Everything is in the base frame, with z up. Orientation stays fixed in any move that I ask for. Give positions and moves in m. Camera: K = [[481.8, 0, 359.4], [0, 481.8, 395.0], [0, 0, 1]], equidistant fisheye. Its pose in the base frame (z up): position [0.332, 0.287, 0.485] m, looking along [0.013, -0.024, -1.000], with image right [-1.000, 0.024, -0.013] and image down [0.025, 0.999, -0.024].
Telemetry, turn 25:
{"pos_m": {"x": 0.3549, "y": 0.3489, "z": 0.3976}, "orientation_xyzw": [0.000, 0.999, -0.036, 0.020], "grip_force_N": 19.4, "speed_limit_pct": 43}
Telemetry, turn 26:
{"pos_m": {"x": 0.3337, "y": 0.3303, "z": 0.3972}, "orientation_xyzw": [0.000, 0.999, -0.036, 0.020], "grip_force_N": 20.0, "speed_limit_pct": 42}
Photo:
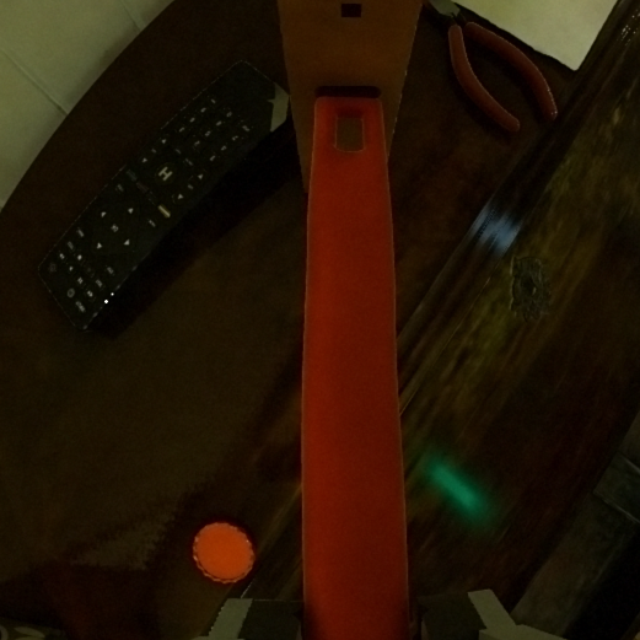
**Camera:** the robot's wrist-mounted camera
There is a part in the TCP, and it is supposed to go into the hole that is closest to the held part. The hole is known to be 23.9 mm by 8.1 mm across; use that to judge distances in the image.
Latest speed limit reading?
42%

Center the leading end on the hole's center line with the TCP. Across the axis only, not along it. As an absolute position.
{"x": 0.3340, "y": 0.3303, "z": 0.3928}

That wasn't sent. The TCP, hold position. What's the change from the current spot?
{"x": 0.0000, "y": 0.0000, "z": 0.0000}
